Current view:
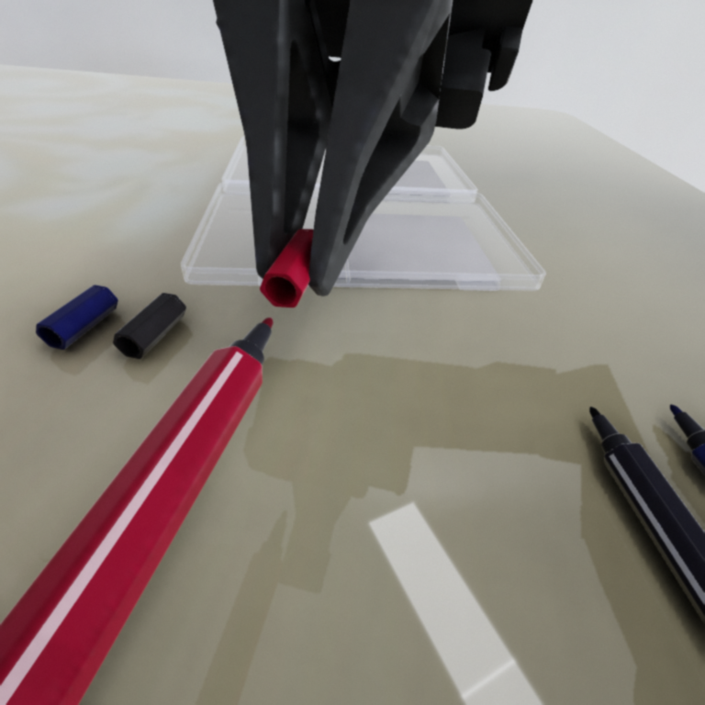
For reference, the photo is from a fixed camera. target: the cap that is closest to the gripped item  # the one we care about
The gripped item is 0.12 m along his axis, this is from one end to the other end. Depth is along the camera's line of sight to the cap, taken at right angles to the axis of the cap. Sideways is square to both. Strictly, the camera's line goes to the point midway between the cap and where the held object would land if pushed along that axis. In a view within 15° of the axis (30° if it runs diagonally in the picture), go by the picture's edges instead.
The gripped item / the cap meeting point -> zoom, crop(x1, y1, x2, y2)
crop(150, 240, 370, 460)
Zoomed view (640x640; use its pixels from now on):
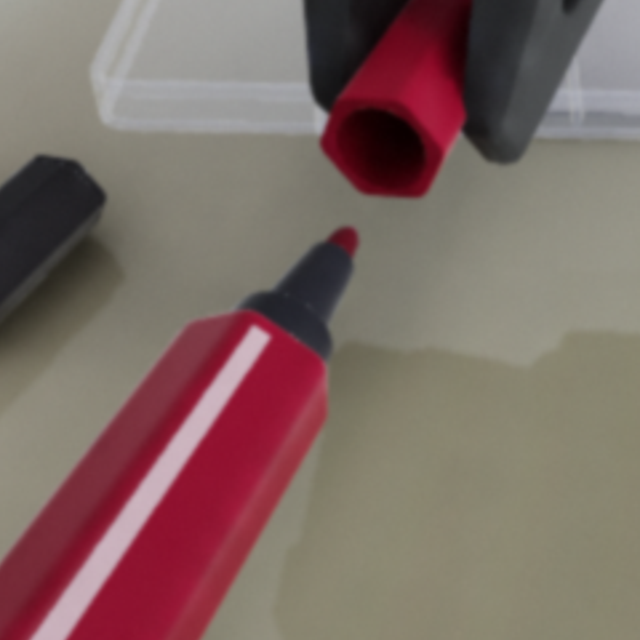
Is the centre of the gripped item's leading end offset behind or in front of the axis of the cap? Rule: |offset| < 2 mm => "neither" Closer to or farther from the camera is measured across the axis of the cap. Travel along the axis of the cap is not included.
In front
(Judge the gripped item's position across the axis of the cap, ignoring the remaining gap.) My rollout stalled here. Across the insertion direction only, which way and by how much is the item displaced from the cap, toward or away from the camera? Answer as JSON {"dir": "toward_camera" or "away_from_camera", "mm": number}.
{"dir": "toward_camera", "mm": 3.3}
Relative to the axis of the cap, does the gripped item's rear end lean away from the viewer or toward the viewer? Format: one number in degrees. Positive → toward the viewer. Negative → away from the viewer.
3
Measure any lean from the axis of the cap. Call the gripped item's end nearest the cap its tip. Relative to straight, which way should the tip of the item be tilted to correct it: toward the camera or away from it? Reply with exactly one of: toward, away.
toward
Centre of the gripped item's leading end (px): (353, 228)
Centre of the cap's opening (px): (380, 150)
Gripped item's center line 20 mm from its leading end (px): (242, 394)
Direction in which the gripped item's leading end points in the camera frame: [0.21, -0.60, 0.77]
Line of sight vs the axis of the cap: 40°
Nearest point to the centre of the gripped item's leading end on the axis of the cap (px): (321, 243)
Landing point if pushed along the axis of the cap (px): (410, 134)
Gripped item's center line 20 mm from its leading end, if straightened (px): (242, 407)
